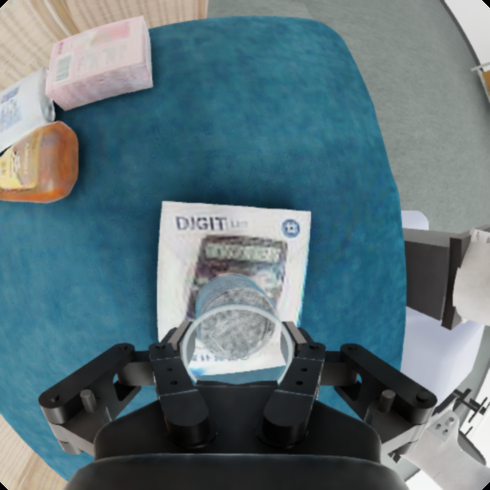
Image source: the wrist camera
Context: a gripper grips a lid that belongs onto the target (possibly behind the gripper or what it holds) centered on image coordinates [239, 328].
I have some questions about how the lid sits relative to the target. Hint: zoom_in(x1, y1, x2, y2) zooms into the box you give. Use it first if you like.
zoom_in(130, 220, 340, 430)
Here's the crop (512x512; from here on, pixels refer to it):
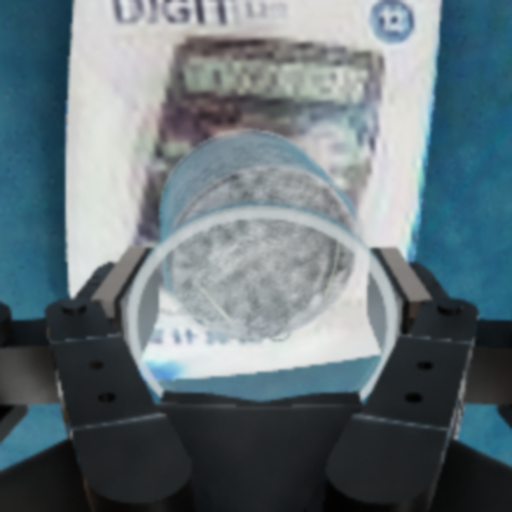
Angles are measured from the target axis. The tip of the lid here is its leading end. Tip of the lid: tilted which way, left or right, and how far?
9° to the right
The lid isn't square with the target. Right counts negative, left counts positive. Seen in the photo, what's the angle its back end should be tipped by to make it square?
-9°
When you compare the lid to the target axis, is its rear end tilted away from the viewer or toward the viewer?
toward
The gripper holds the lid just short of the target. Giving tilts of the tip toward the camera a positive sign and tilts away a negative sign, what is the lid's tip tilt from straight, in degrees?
-9°
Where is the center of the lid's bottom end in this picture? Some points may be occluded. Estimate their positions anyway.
(262, 321)
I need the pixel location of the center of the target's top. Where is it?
(268, 264)
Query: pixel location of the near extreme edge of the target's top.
(234, 171)
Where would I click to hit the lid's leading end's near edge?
(219, 204)
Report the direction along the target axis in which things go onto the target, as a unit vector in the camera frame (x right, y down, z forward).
[-0.21, -0.12, 0.97]
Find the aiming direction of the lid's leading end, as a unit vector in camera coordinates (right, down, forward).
[-0.02, -0.02, 1.00]
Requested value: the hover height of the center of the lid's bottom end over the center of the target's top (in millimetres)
28.8 mm
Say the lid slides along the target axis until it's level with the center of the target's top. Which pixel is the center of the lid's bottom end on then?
(242, 265)
